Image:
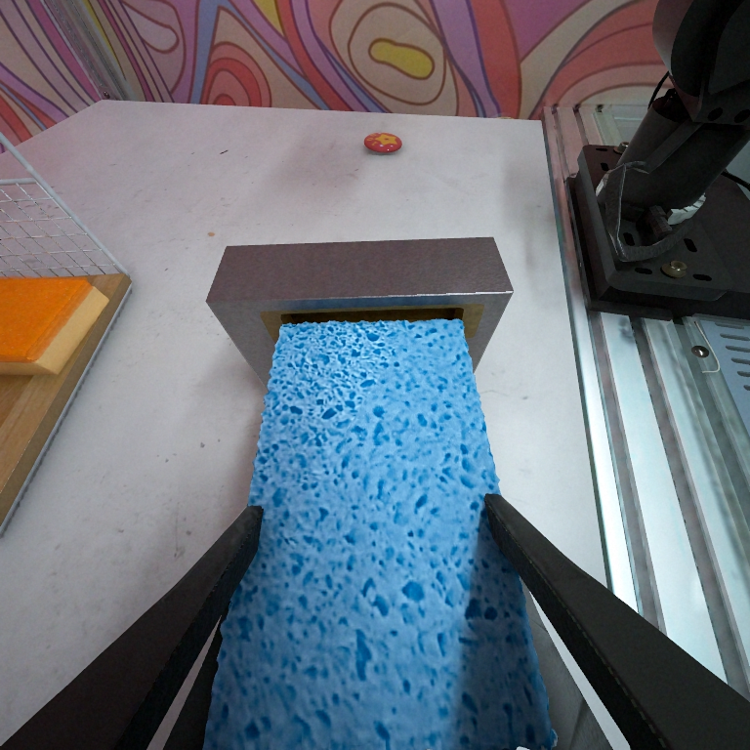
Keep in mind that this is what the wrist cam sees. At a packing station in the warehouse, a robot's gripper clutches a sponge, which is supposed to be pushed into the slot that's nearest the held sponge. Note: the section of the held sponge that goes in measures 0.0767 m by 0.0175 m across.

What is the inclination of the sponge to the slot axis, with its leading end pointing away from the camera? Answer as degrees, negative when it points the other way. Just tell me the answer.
-1
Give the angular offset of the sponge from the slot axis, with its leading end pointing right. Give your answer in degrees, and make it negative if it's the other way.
0
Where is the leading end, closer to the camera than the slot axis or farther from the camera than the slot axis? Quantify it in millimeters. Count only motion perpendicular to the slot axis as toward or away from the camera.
0.0 mm
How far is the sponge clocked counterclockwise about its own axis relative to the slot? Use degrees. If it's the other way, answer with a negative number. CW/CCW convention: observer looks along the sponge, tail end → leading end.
-1
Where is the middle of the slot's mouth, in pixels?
(373, 325)
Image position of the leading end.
(372, 330)
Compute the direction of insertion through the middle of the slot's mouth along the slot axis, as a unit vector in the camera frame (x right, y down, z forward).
[-0.02, -0.85, 0.53]
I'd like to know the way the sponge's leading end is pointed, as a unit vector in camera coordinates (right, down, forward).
[-0.02, -0.86, 0.52]
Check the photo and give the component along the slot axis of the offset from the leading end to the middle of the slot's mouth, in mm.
3.0 mm
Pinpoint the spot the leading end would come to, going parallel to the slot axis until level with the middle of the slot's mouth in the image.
(372, 325)
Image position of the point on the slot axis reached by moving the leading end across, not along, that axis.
(373, 330)
